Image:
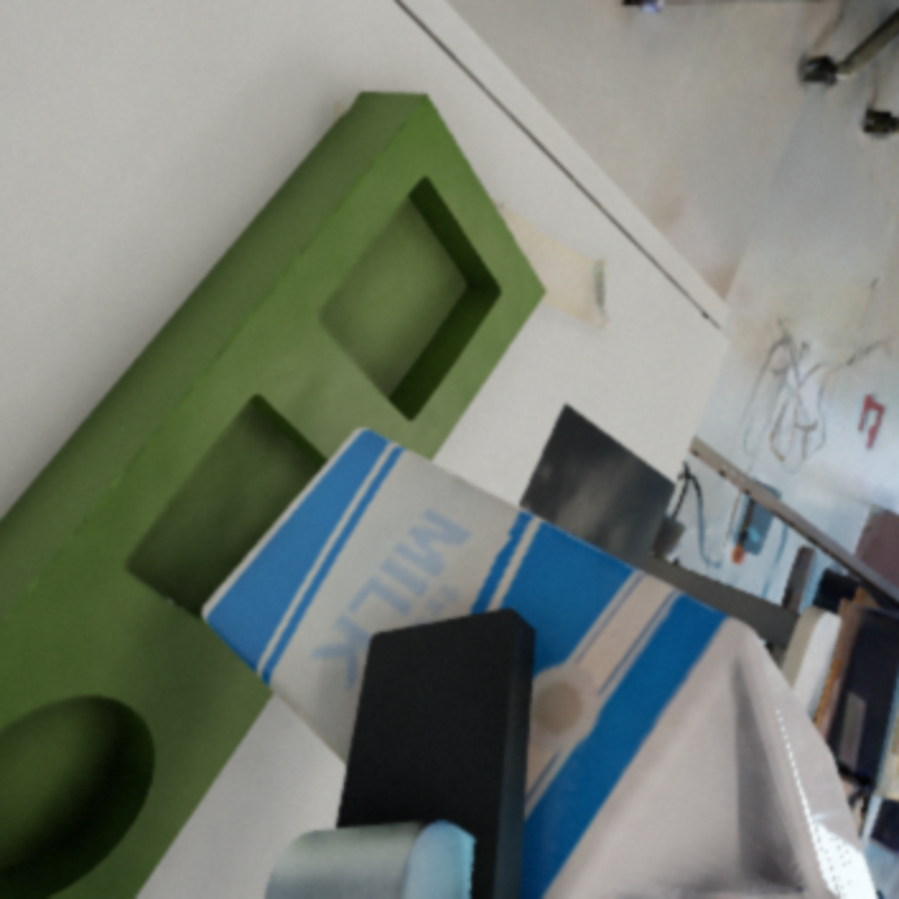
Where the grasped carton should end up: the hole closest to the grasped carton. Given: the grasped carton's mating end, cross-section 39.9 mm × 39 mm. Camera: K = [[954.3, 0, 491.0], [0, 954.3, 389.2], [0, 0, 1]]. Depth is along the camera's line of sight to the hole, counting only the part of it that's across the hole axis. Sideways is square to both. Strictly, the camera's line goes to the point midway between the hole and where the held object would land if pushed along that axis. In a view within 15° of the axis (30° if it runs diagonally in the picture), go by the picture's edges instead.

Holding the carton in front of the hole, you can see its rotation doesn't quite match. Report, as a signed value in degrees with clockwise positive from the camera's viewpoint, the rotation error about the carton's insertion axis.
+1.7 degrees
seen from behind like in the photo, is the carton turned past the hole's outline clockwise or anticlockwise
clockwise
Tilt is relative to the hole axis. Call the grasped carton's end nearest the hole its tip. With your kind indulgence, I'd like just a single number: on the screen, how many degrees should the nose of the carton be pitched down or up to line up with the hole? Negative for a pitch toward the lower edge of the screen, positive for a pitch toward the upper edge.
-5.1°
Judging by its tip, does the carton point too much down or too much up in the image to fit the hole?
up
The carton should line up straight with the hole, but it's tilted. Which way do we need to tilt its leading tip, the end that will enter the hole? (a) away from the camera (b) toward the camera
b
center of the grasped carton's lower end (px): (344, 571)
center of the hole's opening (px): (253, 526)
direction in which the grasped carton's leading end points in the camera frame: [-0.64, -0.25, 0.72]
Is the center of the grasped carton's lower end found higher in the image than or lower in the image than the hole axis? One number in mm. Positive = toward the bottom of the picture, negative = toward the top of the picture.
-1
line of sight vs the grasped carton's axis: 41.3°
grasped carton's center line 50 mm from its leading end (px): (539, 715)
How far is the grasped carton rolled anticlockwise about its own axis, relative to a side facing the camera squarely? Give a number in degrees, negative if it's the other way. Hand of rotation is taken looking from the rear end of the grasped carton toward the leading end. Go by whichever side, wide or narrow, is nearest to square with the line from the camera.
-3.8
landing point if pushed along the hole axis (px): (231, 510)
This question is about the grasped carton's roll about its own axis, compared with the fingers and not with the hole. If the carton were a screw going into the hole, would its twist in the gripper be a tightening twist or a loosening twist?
It would be a tightening twist of 1.8 degrees.
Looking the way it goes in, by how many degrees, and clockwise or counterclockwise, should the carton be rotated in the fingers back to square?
It should be rotated 1.8° counterclockwise back to square.
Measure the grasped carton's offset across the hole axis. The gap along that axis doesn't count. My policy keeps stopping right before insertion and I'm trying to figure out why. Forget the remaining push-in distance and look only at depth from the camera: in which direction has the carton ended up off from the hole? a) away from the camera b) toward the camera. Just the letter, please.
b
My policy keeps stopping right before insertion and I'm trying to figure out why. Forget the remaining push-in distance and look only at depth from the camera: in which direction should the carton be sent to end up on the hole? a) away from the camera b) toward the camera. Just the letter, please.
a
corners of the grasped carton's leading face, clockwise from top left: (356, 421), (465, 539), (332, 709), (194, 610)
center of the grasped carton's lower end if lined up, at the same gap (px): (365, 588)
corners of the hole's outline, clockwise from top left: (255, 389), (363, 494), (251, 654), (117, 567)
